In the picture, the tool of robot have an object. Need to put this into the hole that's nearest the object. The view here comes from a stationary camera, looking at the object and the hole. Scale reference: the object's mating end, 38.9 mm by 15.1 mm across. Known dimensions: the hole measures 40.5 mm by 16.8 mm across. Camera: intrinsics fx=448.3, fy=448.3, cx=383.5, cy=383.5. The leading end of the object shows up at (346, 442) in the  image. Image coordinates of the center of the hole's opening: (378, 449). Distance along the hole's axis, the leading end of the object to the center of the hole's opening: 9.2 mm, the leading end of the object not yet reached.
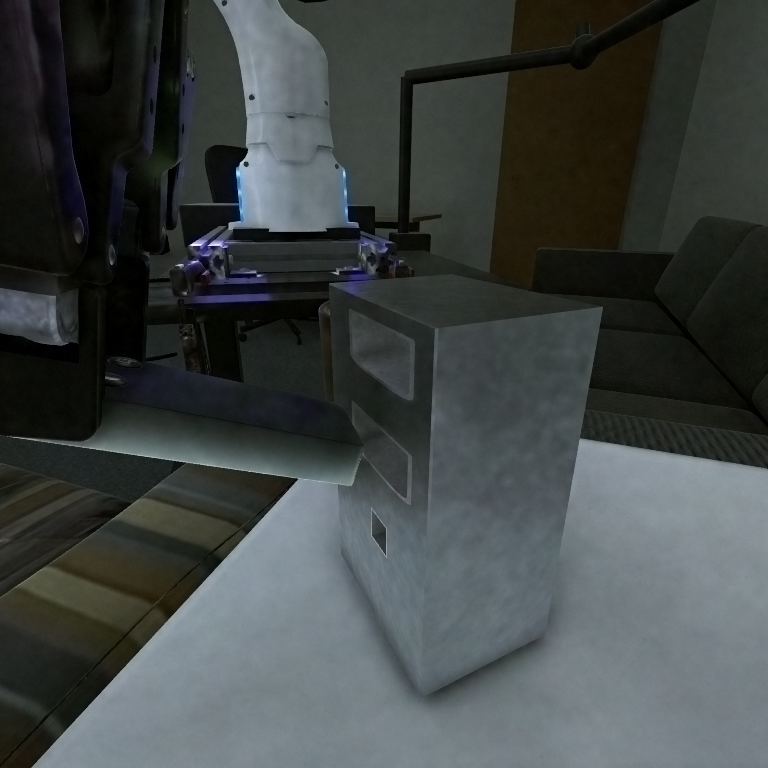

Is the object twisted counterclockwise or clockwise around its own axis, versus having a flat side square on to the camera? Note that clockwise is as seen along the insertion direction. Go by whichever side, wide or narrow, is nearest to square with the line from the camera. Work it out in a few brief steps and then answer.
Across its leading end, its midline runs from (340, 462) to (352, 422)
Square to the camera, that would run from (342, 465) to (350, 420)
So it's rolled about 21° clockwise
=> Clockwise
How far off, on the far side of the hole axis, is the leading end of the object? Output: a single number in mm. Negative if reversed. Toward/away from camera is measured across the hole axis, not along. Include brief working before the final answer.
Leading end at (346, 442), hole at (378, 449)
Gap along the axis ≈ 9.2 mm
Pushed straight in, it lands at (371, 437)
Its miss has a component of 3.5 px to the far side
Scale that way ≈ 1.08 px/mm
Offset = 3.5 / 1.08 = 3.2 mm
=> 3.2
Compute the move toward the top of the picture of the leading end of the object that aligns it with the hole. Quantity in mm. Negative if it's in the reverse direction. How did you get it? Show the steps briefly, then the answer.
Leading end at (346, 442), hole at (378, 449)
Gap along the axis ≈ 9.2 mm
Pushed straight in, it lands at (371, 437)
Its miss has a component of 13.6 px toward the top of the picture
Scale that way ≈ 2.99 px/mm
Offset = 13.6 / 2.99 = 4.5 mm
=> -4.5
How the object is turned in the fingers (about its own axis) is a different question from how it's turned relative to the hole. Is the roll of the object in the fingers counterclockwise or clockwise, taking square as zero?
Counterclockwise
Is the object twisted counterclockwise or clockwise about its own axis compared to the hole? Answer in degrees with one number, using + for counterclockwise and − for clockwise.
2
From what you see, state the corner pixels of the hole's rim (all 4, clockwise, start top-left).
(354, 404), (407, 455), (406, 503), (355, 444)
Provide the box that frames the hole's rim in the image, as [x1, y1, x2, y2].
[354, 404, 407, 503]
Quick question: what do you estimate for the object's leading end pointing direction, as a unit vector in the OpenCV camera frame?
[0.92, 0.21, 0.34]
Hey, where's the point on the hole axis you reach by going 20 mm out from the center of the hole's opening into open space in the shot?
(320, 463)
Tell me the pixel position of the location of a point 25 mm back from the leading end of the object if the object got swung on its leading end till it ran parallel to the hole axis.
(271, 460)
